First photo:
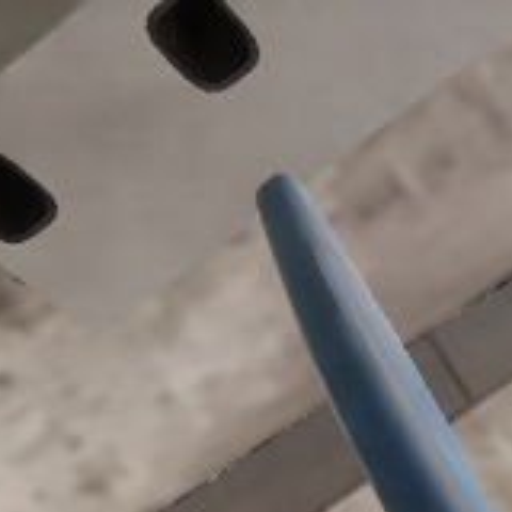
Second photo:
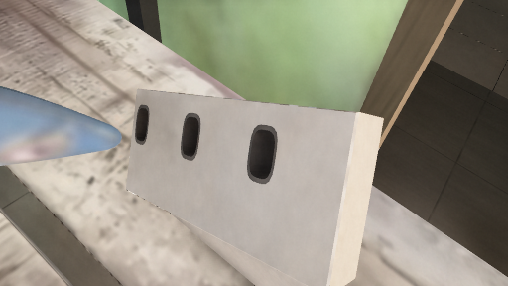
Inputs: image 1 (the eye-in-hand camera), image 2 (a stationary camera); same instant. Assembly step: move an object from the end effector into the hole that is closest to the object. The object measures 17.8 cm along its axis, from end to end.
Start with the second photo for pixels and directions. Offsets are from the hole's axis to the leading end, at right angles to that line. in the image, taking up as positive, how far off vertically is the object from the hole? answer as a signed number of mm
-1.6 mm
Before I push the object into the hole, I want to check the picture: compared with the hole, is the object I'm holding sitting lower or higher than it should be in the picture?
lower
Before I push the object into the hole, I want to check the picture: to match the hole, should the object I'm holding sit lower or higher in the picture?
higher
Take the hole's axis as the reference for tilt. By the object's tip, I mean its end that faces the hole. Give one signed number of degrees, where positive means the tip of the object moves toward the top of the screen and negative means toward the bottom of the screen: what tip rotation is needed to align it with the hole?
3
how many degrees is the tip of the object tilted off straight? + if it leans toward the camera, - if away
-2°
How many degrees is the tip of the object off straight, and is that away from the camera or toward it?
2°, away from the camera
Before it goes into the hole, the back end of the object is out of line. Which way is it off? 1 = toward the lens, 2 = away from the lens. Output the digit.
1
